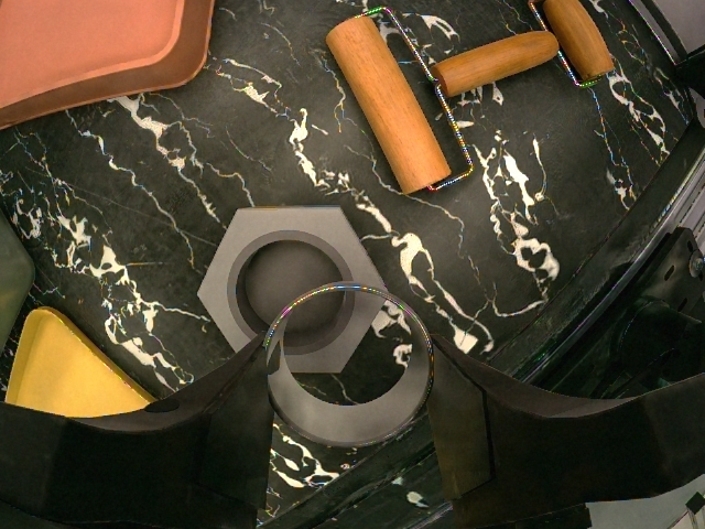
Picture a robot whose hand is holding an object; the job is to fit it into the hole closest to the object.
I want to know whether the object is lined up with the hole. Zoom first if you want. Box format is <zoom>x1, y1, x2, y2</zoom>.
<zoom>90, 129, 490, 529</zoom>
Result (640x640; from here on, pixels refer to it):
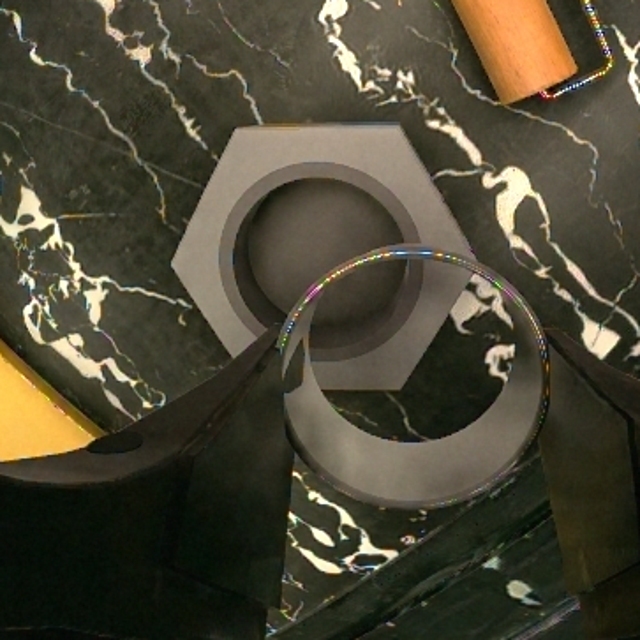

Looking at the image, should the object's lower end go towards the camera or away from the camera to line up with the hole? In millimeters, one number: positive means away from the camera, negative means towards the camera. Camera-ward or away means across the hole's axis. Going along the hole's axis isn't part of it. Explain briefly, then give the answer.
Leading end at [411, 348], hole at [318, 266]
Gap along the axis ≈ 39.4 mm
Pushed straight in, it lands at [409, 300]
Its miss has a component of 15.5 px away from the camera
Scale that way ≈ 2.87 px/mm
Offset = 15.5 / 2.87 = 5.4 mm
So: -5.4

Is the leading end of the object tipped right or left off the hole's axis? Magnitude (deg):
3° right

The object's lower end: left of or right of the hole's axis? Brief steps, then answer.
Leading end at [411, 348], hole at [318, 266]
Gap along the axis ≈ 39.4 mm
Pushed straight in, it lands at [409, 300]
Its miss has a component of 95.7 px right
Scale that way ≈ 3.02 px/mm
Offset = 95.7 / 3.02 = 31.7 mm
So: Right

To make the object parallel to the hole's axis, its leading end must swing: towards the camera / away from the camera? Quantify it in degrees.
9° towards

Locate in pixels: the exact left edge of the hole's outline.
[233, 247]

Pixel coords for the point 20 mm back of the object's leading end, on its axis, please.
[411, 369]

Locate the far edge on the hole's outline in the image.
[305, 346]

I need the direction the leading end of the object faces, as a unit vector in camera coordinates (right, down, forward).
[-0.02, -0.03, 1.00]

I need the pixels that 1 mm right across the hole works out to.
3.0

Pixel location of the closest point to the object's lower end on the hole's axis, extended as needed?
[299, 306]
